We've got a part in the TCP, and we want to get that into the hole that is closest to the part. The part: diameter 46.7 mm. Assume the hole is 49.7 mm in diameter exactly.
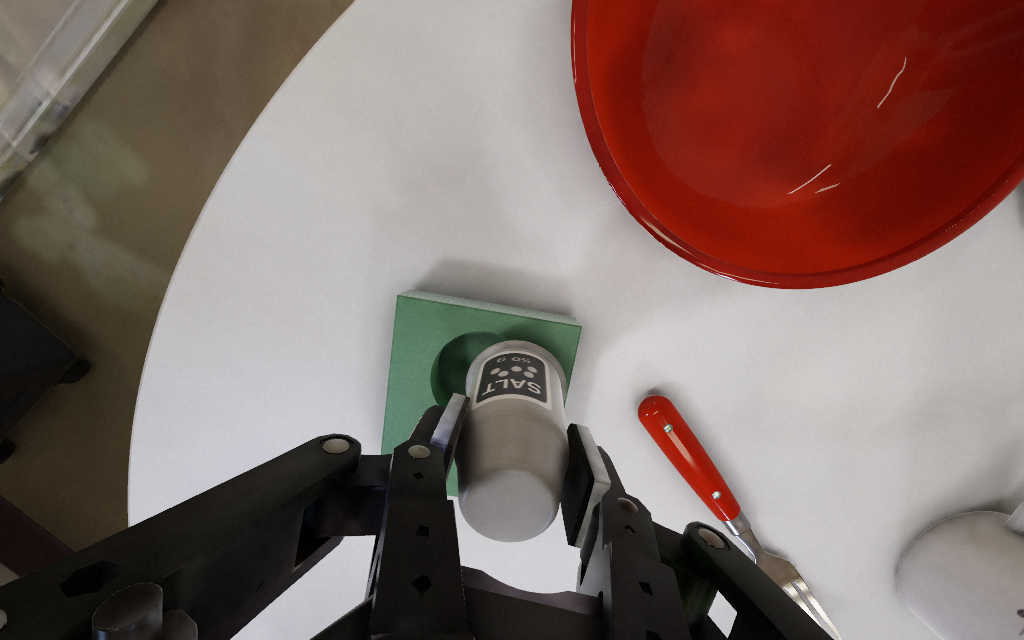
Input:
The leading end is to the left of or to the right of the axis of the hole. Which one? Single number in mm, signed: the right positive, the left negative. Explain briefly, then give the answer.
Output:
Leading end at (515, 385), hole at (481, 381)
Gap along the axis ≈ 4.4 mm
Pushed straight in, it lands at (515, 382)
Its miss has a component of 33.9 px to the right
Scale that way ≈ 2.07 px/mm
Offset = 33.9 / 2.07 = 16.4 mm
Final answer: 16.4
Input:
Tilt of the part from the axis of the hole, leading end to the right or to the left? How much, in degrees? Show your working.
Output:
Leading end at (515, 385)
50 mm back along its center line: (511, 456)
If it were straight, that would be at (515, 444)
The difference has a component of 2.5 px to the left
At about 3.0 px/mm, that's 2.5 / 3.0 = 0.8 mm
Its back end leans asin(0.8 / 50) = 1° that way, so its leading end points to the right
Final answer: Right, 1°
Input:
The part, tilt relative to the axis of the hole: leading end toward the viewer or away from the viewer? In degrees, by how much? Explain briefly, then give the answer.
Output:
If it were straight, the part would be seen about 22° from end-on
It's seen about 28° from end-on
Its back end leans 28 - 22 = 6° away from the viewer, so its leading end points toward the viewer
Final answer: Toward, 6°
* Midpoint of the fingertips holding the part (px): (512, 427)
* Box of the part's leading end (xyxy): [467, 339, 565, 428]
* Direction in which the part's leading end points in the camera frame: [0.04, -0.30, 0.95]
